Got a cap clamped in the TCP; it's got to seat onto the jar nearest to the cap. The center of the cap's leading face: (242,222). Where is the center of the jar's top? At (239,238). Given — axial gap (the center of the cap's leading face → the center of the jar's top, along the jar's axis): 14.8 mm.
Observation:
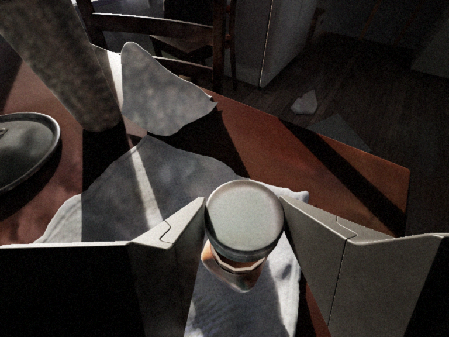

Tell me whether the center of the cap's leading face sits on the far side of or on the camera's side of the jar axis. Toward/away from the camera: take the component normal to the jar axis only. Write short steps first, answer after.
Bottom at (242,222), jar at (239,238)
Gap along the axis ≈ 14.8 mm
Pushed straight on, it lands at (240,230)
Its miss has a component of 7.5 px away from the camera
Scale that way ≈ 1.62 px/mm
Offset = 7.5 / 1.62 = 4.6 mm
Final answer: far side
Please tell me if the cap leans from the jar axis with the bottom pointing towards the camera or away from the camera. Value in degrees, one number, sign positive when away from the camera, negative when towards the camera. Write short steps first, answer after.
Bottom at (242,222)
10 mm back along its center line: (244,213)
If it were straight, that would be at (244,215)
The difference has a component of 1.3 px away from the camera
At about 1.8 px/mm, that's 1.3 / 1.8 = 0.7 mm
Its rear end leans asin(0.7 / 10) = 4° that way, so its bottom points towards the camera
Final answer: -4
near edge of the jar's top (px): (232,270)
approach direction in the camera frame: [0.00, 0.59, 0.80]
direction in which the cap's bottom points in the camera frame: [-0.01, 0.65, 0.76]
